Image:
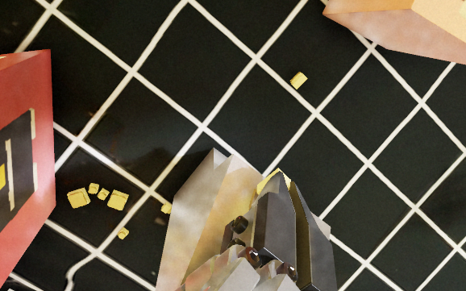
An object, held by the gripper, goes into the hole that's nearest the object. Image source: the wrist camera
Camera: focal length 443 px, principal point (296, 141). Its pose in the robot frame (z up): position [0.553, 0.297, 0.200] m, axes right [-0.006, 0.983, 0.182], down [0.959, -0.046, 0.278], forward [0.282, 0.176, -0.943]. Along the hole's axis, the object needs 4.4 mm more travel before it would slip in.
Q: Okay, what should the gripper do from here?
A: Swing the object's back end 2.5° toward the bottom of the picture and 18.3° to the near side, pivoting on its leading end. Move the object 3.4 mm toward the bottom of the picture. Then push it straight in.

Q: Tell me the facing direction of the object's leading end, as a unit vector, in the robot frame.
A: [0.66, -0.72, -0.20]

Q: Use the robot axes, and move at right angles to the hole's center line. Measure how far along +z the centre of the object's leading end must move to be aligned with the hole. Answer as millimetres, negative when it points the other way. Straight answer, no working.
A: 0.9

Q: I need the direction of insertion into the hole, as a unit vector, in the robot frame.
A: [0.65, -0.58, -0.48]

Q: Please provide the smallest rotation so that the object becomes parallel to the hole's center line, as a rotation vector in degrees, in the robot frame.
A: [14, 11, 5]

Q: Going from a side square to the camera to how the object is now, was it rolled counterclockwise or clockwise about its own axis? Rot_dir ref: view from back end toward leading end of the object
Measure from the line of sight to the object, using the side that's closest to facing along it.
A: Counterclockwise
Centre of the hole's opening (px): (262, 206)
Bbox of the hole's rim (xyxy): [250, 191, 273, 222]
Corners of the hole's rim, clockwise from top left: (255, 191), (273, 204), (269, 222), (250, 209)
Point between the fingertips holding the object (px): (281, 176)
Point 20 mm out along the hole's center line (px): (294, 184)
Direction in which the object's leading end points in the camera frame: [-0.75, 0.61, 0.24]
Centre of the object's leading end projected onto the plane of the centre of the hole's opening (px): (256, 200)
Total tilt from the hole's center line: 18.5°
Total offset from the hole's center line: 3.4 mm
